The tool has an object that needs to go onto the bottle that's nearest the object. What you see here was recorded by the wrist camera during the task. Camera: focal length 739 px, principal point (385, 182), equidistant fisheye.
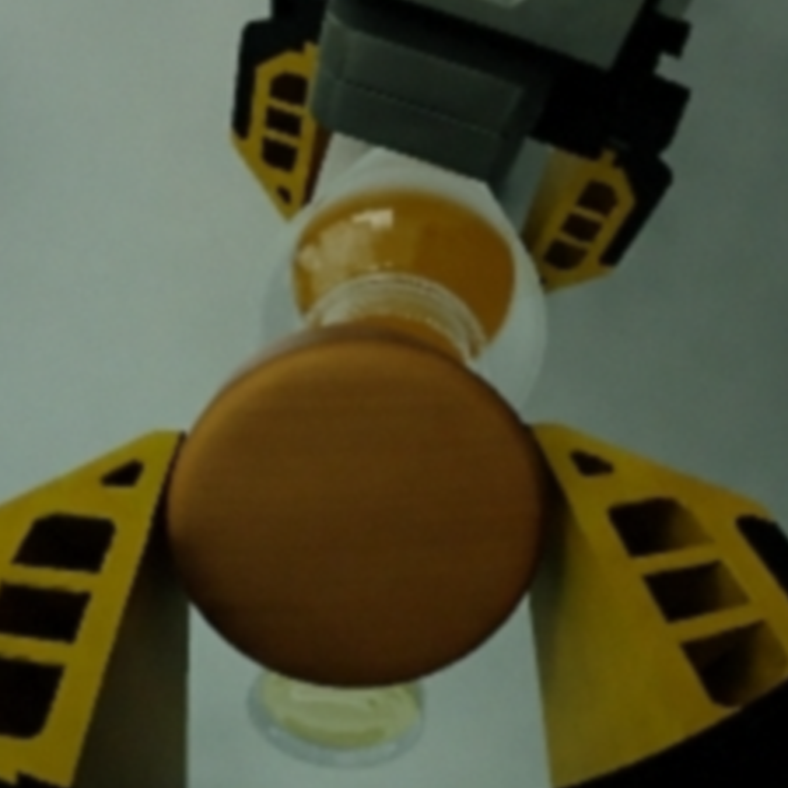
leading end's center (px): (350, 474)
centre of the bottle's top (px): (384, 400)
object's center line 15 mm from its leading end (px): (356, 504)
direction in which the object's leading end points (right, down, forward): [-0.10, 0.10, 0.99]
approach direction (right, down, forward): [0.06, -0.12, 0.99]
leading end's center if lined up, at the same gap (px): (380, 427)
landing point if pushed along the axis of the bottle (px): (357, 444)

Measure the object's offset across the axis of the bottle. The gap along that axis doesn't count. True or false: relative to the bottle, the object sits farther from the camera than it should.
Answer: True

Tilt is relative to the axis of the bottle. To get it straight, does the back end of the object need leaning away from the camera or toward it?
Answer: Away from the camera

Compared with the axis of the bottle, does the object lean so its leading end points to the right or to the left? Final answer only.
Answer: left

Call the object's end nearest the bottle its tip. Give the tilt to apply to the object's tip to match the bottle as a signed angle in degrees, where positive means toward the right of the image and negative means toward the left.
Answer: +6.8°
